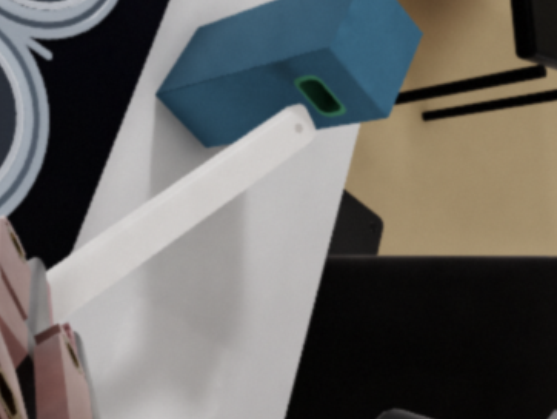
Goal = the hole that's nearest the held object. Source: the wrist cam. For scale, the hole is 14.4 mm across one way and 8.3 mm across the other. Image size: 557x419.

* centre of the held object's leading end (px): (307, 118)
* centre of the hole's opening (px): (319, 96)
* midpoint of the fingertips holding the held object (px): (20, 327)
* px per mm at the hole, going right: 3.4
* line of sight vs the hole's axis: 53.4 degrees
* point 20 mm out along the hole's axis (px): (295, 145)
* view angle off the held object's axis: 50.9 degrees
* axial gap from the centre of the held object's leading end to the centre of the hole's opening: 9.5 mm
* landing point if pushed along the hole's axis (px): (318, 95)

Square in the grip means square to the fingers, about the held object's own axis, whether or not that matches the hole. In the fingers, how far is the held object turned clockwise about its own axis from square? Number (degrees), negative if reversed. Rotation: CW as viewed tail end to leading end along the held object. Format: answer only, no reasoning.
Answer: 0.2

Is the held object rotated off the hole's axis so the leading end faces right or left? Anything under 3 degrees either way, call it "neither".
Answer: right

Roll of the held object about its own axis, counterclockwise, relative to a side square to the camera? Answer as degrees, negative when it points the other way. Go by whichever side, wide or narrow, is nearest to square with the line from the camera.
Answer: -18.6

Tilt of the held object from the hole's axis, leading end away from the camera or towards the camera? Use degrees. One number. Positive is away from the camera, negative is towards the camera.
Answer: 8.0

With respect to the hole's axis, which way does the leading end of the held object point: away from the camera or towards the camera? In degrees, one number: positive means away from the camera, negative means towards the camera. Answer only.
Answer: 8.0
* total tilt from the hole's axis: 23.1 degrees
